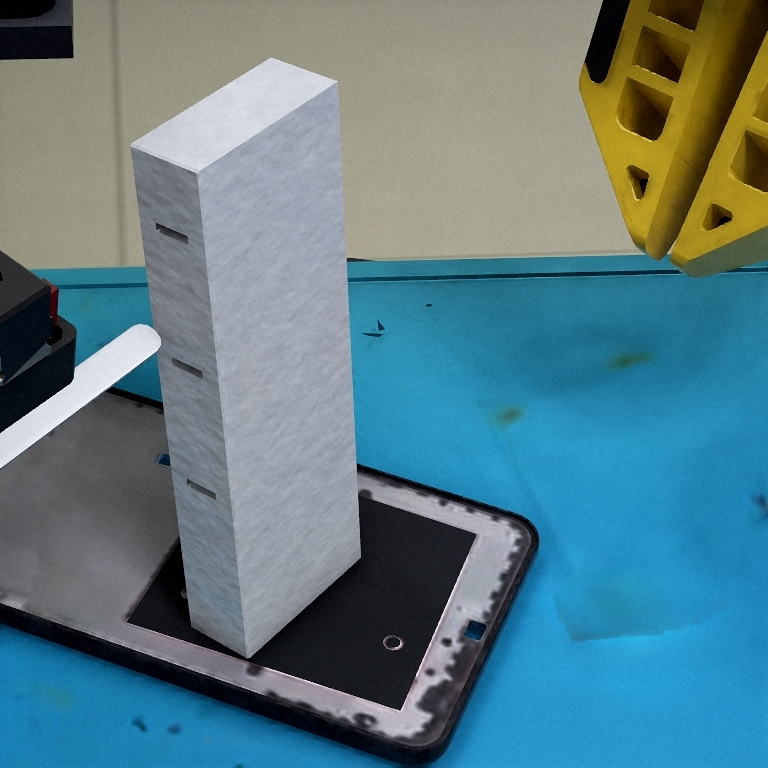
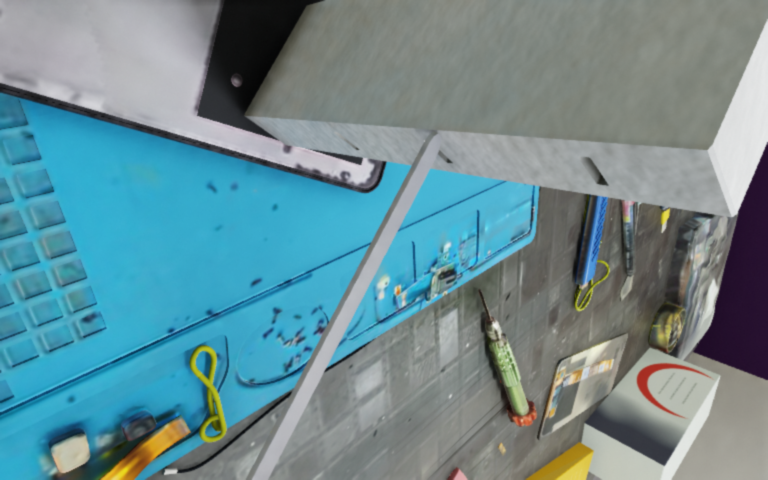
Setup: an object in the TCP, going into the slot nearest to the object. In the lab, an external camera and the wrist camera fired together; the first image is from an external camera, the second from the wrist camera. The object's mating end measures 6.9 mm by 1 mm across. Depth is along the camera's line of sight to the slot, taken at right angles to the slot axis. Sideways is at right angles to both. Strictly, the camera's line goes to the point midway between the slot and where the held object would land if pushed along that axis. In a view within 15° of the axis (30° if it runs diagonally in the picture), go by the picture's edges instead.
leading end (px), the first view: (155, 331)
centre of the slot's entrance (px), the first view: (187, 368)
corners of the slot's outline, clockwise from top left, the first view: (171, 356), (202, 371), (203, 379), (172, 364)
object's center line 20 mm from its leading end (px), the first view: (81, 386)
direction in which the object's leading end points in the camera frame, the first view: [0.61, -0.52, 0.61]
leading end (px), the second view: (438, 135)
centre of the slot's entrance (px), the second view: (438, 152)
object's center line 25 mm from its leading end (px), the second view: (369, 266)
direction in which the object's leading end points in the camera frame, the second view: [0.46, -0.88, 0.10]
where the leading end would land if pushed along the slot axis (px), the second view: (439, 132)
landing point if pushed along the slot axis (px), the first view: (156, 330)

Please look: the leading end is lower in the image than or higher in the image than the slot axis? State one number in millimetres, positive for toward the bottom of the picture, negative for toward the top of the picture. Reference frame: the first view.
-9.2

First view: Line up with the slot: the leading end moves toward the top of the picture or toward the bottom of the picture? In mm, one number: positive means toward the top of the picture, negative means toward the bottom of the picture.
-9.2

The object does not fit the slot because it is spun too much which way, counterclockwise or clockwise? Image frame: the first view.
clockwise

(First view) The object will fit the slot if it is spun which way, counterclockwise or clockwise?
counterclockwise

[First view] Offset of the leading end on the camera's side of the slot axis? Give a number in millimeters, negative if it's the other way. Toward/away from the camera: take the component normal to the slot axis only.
-0.9

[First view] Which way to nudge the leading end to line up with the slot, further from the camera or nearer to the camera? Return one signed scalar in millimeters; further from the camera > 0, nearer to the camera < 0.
-0.9

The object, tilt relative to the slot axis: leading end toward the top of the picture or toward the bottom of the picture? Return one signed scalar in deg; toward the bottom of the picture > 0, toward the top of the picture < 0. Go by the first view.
-1

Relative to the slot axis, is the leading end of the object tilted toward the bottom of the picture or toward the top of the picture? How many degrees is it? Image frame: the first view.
1° up
